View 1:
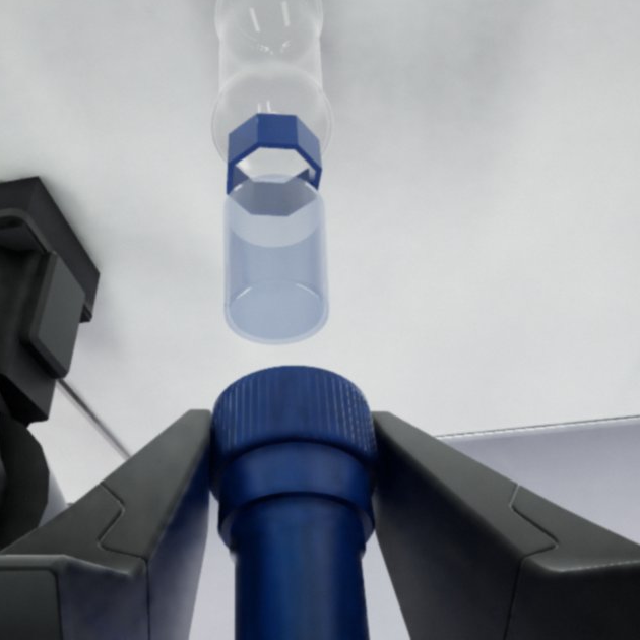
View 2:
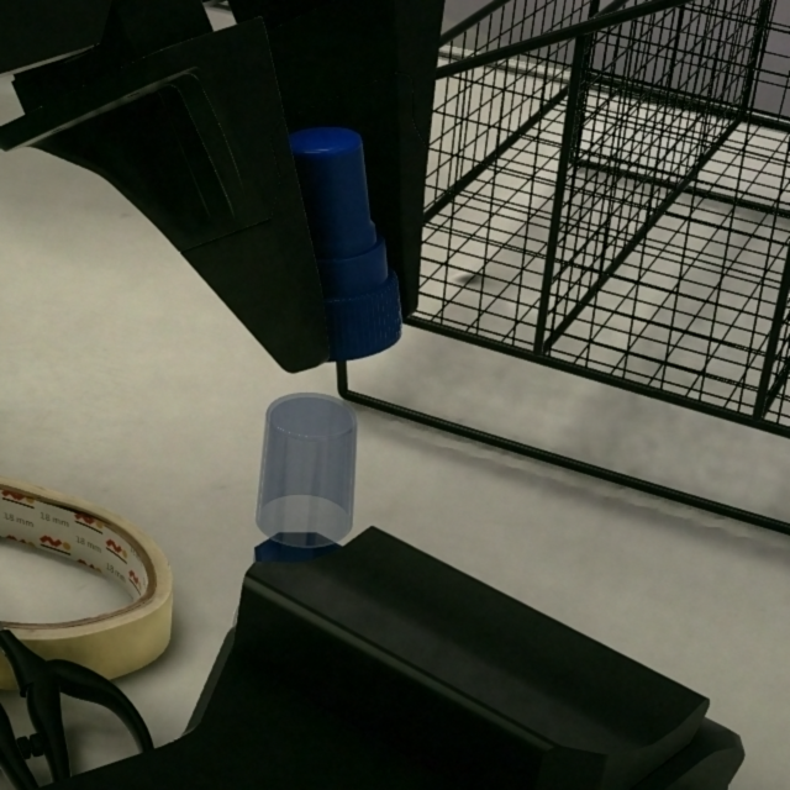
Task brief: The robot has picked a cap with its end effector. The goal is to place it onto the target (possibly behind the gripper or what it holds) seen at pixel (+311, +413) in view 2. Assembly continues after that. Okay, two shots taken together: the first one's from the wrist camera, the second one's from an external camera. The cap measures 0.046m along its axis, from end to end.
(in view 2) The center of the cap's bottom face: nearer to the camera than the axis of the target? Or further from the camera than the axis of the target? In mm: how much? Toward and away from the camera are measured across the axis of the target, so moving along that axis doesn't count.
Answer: 0 mm

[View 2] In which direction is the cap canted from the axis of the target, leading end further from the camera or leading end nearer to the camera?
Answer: nearer

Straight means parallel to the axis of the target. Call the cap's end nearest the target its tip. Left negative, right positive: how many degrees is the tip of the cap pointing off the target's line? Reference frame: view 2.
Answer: 9°

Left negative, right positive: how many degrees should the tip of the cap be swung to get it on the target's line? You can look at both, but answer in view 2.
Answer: -9°

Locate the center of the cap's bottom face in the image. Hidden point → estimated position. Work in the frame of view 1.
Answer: [290, 418]

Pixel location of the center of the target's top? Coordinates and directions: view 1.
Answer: [276, 316]

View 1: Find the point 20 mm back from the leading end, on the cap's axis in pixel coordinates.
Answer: [295, 521]

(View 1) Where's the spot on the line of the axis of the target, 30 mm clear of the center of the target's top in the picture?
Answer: [280, 463]

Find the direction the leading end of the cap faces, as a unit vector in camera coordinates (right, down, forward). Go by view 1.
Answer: [-0.01, -0.67, 0.74]

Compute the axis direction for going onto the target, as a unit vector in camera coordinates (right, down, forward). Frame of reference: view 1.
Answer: [-0.01, -0.79, 0.61]

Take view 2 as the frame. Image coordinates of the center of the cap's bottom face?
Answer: [337, 338]

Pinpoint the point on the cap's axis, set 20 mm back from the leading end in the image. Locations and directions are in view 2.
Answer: [330, 251]

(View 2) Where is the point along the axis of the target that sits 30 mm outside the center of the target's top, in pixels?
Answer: [320, 293]

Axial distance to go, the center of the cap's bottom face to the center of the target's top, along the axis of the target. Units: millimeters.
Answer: 20 mm

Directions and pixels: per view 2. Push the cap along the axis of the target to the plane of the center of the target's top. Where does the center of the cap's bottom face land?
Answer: [331, 416]

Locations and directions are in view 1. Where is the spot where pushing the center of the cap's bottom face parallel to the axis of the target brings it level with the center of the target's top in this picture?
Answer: [287, 328]

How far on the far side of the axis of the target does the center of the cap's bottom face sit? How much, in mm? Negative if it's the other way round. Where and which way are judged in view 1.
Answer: 4
